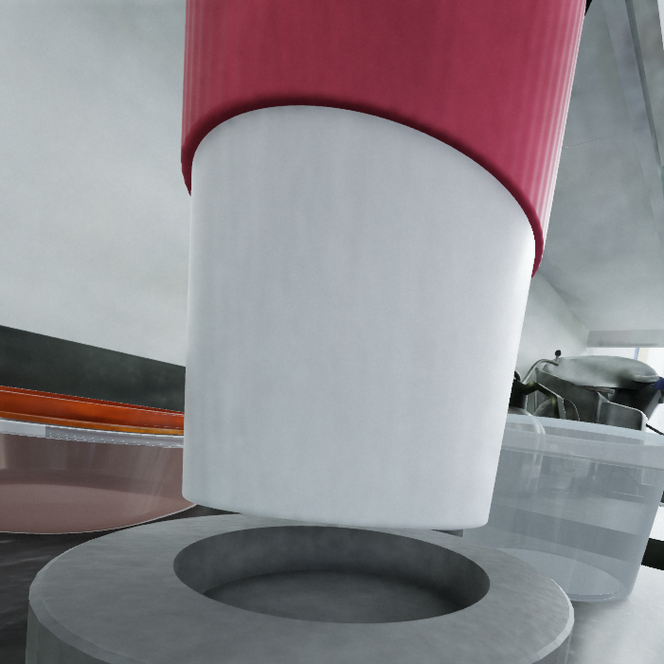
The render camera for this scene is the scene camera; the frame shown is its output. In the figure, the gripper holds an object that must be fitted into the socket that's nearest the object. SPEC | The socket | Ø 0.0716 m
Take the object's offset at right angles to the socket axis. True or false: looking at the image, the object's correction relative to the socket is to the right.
True
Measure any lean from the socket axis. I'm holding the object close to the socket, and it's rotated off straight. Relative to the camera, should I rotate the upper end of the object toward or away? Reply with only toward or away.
toward
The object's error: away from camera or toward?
Toward the camera.
